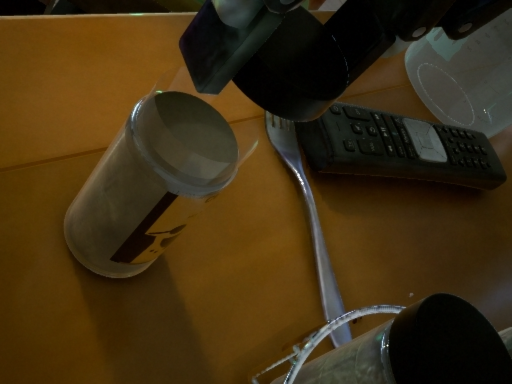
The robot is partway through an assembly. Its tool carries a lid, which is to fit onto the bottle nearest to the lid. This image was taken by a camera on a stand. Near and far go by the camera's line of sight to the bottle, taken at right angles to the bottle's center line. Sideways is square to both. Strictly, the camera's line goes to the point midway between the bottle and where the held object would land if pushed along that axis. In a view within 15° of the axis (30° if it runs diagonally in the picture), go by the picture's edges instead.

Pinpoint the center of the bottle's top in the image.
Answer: (192, 133)

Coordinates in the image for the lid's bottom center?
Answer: (273, 66)

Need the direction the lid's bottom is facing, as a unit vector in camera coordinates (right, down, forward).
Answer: [-0.54, 0.50, 0.68]

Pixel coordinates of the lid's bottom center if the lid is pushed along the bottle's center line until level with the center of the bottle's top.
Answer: (225, 123)

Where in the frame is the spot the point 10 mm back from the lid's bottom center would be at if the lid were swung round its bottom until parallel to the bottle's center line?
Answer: (290, 46)

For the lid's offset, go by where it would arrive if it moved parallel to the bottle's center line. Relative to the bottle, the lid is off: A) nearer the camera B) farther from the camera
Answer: B

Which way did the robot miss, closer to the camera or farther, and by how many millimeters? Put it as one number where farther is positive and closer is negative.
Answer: +15.9 mm

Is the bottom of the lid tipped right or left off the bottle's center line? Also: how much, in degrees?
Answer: 1 degree left

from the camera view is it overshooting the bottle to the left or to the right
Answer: to the right

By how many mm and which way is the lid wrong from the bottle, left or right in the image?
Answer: 6.6 mm right

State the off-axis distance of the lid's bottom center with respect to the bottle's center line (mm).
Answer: 17.2
